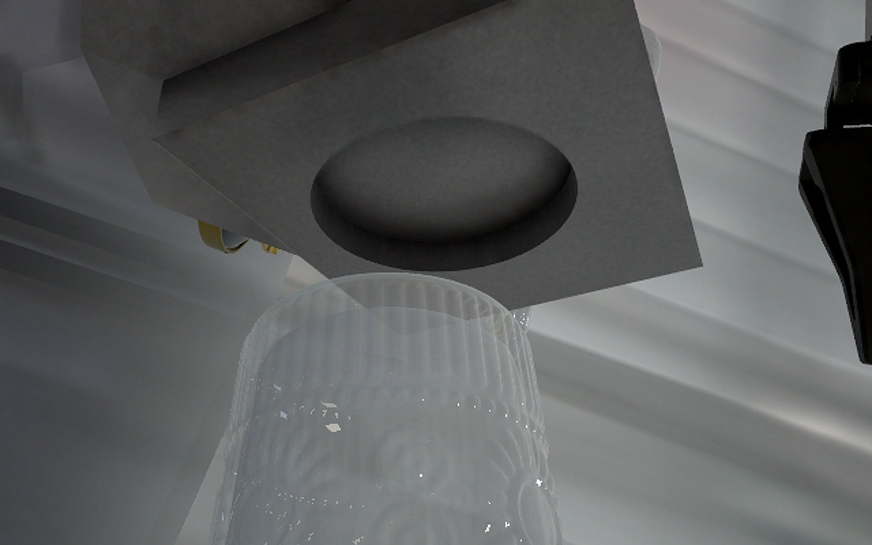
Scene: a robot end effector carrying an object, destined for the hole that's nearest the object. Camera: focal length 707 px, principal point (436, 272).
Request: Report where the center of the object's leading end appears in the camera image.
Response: (387, 342)

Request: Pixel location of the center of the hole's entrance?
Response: (444, 206)

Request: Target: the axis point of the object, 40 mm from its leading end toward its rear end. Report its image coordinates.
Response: (388, 499)

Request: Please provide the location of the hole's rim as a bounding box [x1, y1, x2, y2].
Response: [311, 115, 577, 271]

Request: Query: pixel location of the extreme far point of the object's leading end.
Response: (393, 398)

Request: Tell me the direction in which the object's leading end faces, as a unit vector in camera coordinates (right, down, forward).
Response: [-0.04, -0.82, 0.58]

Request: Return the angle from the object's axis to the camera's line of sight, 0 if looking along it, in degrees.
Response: 60.3°

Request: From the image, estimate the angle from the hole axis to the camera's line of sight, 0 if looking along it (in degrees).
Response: 55.2°

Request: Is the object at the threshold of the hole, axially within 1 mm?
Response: No

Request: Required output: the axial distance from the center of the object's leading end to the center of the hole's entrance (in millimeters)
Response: 38 mm

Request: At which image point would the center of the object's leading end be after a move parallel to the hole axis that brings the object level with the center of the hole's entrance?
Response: (387, 219)

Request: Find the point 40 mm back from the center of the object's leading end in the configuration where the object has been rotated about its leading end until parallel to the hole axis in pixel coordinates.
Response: (388, 503)

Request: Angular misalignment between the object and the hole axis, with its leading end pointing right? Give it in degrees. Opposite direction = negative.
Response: -0.4

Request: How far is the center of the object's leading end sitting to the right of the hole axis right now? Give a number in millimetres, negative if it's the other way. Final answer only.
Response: -16

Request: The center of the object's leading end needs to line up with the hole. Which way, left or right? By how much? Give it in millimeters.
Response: Right, 16 mm

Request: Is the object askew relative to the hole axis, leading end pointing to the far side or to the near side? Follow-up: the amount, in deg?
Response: Far side, 5.8°

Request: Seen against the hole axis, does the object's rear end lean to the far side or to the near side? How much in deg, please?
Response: Near side, 5.8°

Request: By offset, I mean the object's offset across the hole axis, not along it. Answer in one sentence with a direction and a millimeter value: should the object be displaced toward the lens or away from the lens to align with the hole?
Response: It should be displaced 6 mm toward the lens.
